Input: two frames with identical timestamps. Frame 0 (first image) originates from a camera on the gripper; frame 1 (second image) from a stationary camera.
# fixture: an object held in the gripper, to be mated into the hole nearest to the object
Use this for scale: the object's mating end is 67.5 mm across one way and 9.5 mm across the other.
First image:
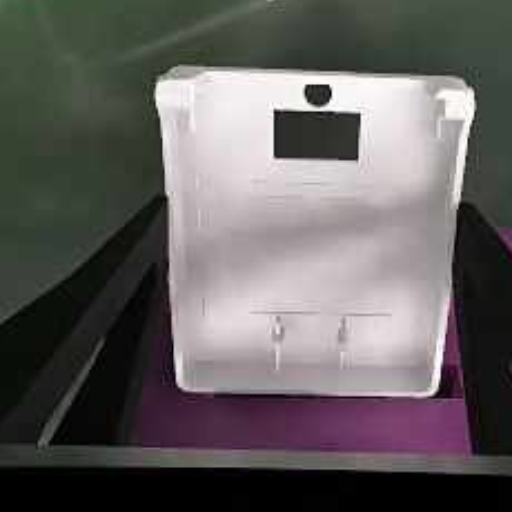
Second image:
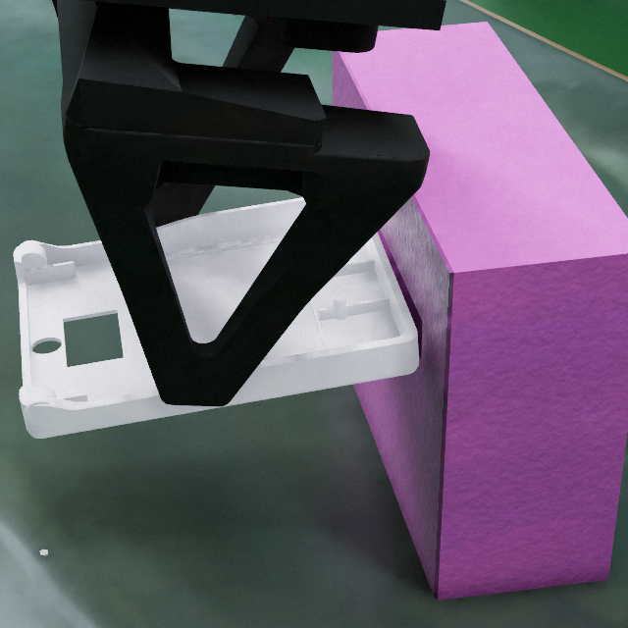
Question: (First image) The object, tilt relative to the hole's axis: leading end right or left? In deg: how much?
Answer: left, 1°
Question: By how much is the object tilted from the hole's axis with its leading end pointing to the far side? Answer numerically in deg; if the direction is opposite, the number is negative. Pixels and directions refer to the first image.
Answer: -5
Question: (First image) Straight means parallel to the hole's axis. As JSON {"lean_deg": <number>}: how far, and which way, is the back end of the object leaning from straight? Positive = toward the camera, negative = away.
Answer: {"lean_deg": -5}
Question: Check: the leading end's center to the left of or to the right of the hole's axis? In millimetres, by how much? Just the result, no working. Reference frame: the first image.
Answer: left, 6.9 mm
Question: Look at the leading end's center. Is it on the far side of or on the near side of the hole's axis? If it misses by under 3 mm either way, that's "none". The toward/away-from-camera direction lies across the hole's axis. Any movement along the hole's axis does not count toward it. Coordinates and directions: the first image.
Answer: none
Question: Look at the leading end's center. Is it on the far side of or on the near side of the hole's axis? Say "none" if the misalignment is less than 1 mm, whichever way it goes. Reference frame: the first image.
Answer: none
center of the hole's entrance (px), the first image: (334, 380)
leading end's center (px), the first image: (309, 380)
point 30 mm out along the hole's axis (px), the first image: (336, 297)
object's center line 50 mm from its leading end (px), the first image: (313, 222)
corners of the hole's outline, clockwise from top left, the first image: (211, 362), (457, 364), (464, 398), (203, 397)
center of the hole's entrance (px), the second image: (386, 261)
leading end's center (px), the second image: (389, 274)
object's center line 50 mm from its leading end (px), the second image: (178, 309)
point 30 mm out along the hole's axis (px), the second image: (262, 275)
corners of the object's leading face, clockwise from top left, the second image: (360, 188), (420, 336), (422, 371), (362, 220)
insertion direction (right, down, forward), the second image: [0.98, -0.11, 0.16]
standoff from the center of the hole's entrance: 0.9 mm
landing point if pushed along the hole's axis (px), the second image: (393, 273)
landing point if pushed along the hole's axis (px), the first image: (309, 383)
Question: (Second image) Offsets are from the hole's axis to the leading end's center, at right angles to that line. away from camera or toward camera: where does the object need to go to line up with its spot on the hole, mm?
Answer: away from camera, 6.2 mm
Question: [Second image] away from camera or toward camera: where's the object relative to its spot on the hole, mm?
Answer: toward camera, 6.2 mm
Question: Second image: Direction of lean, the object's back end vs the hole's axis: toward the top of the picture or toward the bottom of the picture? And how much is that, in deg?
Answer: down, 3°
